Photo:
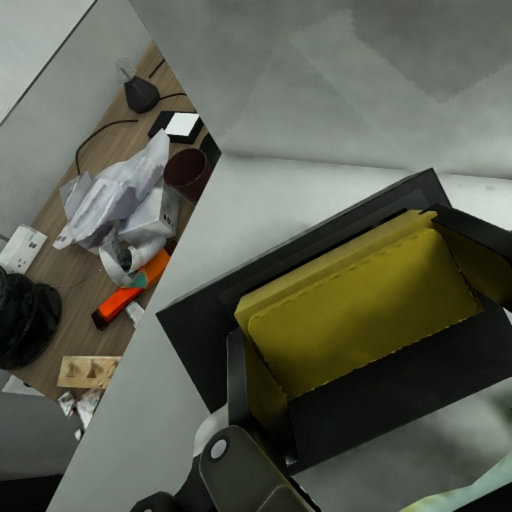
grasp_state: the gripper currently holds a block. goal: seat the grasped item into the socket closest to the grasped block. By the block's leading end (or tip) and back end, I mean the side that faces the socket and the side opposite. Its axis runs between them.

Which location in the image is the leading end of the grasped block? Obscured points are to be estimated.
[344, 295]

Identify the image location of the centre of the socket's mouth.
[341, 293]

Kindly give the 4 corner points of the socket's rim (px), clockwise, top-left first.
[238, 294], [405, 207], [449, 292], [282, 373]

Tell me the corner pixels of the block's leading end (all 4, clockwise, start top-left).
[240, 297], [411, 209], [452, 293], [283, 373]

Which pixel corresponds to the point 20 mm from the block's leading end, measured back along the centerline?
[356, 313]

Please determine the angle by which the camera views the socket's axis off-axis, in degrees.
15°

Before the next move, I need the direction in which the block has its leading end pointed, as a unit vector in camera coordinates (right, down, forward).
[0.07, -0.15, 0.99]

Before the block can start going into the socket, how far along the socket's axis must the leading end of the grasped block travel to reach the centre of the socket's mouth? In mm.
Hard to tell from nearly end-on: roughly 0 to 9 mm. A side view would settle it.

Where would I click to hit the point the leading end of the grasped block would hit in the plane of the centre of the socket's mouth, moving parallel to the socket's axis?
[342, 293]
